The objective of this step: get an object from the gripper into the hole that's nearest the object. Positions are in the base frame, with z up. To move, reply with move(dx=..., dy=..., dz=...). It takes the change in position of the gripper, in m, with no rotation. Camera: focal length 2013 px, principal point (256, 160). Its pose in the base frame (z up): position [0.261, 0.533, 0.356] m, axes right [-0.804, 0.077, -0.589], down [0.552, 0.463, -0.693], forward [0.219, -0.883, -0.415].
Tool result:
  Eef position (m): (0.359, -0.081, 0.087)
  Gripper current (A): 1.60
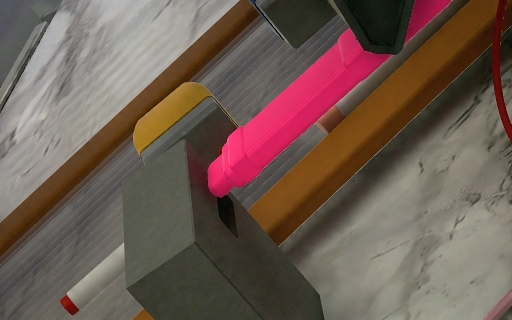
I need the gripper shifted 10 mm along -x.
move(dx=-0.010, dy=0.000, dz=0.000)
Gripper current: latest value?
1.60 A
